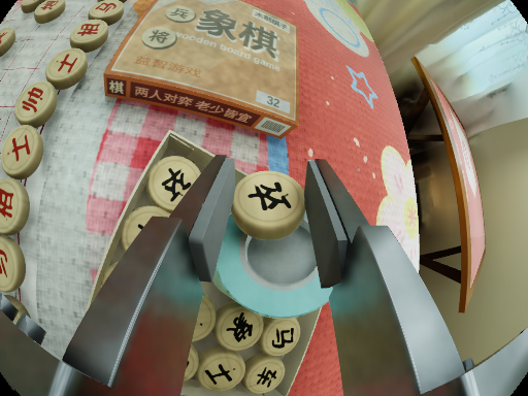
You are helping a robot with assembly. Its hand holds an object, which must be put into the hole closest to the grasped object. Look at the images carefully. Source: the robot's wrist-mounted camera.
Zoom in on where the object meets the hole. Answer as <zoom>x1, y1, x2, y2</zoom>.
<zoom>200, 130, 380, 310</zoom>
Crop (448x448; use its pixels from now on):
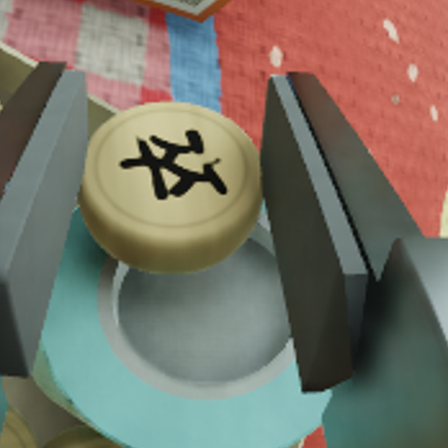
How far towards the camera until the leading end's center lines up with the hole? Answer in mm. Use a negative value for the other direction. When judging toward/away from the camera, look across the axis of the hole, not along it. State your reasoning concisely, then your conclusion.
Leading end at [169, 205], hole at [207, 291]
Gap along the axis ≈ 5.8 mm
Pushed straight in, it lands at [170, 221]
Its miss has a component of 70.4 px farther from the camera
Scale that way ≈ 5.47 px/mm
Offset = 70.4 / 5.47 = 12.9 mm
Answer: 12.9
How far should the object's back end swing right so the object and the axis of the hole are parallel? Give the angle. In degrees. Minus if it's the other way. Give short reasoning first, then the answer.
Leading end at [169, 205]
10 mm back along its center line: [171, 166]
If it were straight, that would be at [166, 171]
The difference has a component of 5.2 px right
At about 6.83 px/mm, that's 5.2 / 6.83 = 0.8 mm
Its back end leans asin(0.8 / 10) = 5° that way, so its leading end points left
Answer: -5
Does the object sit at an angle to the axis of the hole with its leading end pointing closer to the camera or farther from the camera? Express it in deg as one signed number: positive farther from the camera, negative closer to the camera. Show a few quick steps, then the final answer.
Leading end at [169, 205]
10 mm back along its center line: [171, 166]
If it were straight, that would be at [166, 171]
The difference has a component of 5.1 px farther from the camera
At about 5.65 px/mm, that's 5.1 / 5.65 = 0.9 mm
Its back end leans asin(0.9 / 10) = 5° that way, so its leading end points closer to the camera
Answer: -5
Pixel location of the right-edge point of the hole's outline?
[301, 288]
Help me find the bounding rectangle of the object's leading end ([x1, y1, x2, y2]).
[85, 142, 252, 279]
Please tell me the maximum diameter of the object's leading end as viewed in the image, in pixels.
167
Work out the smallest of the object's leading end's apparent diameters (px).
136
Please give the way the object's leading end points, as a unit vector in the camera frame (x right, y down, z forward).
[-0.02, 0.63, 0.78]
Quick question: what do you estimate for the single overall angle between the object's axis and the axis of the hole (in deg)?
7
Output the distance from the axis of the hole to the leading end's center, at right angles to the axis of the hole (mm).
14.1
